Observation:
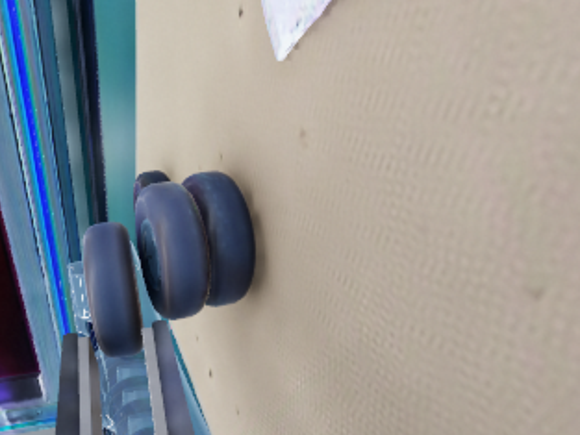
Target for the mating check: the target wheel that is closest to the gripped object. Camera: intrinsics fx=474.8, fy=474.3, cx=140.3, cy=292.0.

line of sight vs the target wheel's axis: 78.6 deg
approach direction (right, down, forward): [0.97, -0.17, 0.17]
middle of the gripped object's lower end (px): [137, 286]
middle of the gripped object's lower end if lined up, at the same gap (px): [134, 257]
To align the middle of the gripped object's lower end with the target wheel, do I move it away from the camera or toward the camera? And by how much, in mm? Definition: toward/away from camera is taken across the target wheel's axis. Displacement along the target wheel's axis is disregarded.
Hard to tell from this view: probably between 10 mm toward and 3 mm away. A closer look or another angle would help.
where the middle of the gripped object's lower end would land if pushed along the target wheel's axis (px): [150, 284]
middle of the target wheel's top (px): [147, 255]
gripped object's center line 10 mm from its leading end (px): [106, 291]
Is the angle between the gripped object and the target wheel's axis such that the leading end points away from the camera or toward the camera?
toward
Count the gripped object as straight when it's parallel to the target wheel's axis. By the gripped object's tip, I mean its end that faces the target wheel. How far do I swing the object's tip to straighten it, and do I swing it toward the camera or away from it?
10.4°, away from the camera
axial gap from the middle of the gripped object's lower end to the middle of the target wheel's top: 4 mm
